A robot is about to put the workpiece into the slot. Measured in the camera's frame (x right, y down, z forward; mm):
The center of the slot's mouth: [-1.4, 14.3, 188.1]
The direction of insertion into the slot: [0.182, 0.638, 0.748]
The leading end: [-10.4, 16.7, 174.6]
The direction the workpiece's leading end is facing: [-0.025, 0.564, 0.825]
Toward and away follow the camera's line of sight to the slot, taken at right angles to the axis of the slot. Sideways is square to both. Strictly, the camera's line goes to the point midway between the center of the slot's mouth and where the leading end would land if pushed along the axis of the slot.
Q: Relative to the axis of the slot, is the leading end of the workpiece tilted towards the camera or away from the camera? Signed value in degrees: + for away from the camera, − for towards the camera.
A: +9
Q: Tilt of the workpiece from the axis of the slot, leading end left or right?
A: Left
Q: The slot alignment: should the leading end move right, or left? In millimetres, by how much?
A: 10.1 mm right
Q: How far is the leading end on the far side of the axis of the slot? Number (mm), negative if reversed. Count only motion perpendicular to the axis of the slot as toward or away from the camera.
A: -7.9
